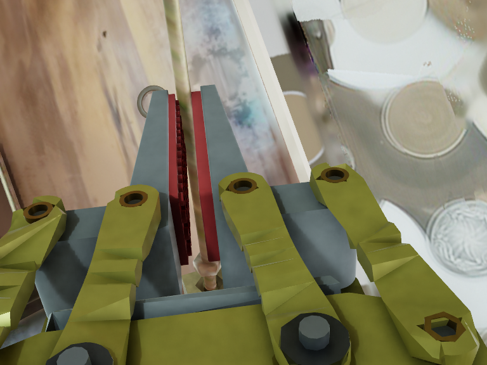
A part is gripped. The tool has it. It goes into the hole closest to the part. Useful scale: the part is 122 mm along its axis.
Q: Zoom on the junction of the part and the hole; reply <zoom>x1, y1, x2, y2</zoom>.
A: <zoom>140, 180, 280, 320</zoom>
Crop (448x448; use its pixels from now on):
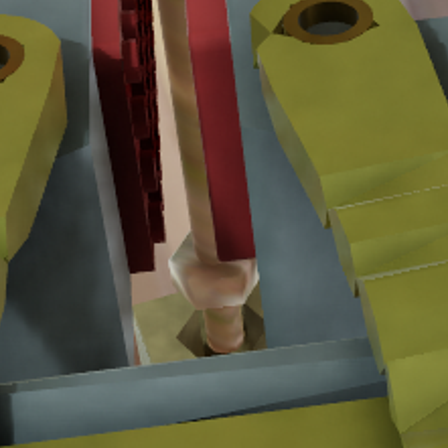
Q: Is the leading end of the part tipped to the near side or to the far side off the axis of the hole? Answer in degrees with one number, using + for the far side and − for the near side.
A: 6
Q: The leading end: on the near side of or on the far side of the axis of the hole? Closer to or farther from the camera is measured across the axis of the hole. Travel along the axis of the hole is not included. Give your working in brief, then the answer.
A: Leading end at [226, 339], hole at [222, 330]
Gap along the axis ≈ 1.4 mm
Pushed straight in, it lands at [227, 348]
Its miss has a component of 18.3 px to the near side
Scale that way ≈ 5.35 px/mm
Offset = 18.3 / 5.35 = 3.4 mm
Answer: Near side
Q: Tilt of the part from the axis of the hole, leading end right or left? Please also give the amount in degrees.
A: 1° left
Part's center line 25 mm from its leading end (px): [204, 187]
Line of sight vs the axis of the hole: 50°
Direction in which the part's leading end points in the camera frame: [0.06, 0.80, 0.60]
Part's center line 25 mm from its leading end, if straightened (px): [199, 174]
